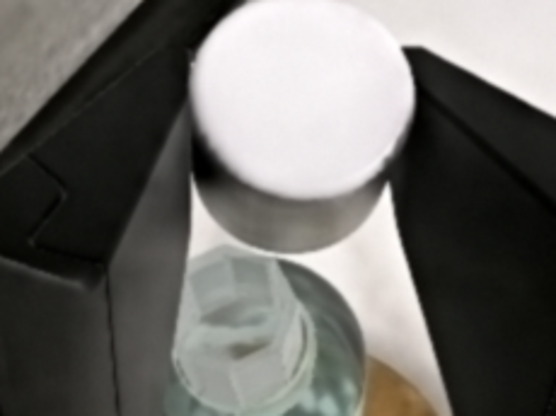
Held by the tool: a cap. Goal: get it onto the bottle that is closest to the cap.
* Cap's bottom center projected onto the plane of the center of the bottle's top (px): [295, 219]
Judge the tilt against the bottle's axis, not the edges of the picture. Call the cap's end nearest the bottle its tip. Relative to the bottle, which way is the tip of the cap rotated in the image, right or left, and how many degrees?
Left, 4.4 degrees
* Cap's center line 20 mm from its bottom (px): [302, 92]
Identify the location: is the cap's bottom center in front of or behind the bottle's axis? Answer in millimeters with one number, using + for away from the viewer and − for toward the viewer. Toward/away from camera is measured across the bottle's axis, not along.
+11
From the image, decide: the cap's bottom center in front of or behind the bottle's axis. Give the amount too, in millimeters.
Behind, 11 mm
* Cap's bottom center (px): [289, 160]
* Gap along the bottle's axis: 16 mm
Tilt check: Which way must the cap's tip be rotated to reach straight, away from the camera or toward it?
The tip must be rotated 10.5° toward the camera.
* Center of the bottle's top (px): [227, 307]
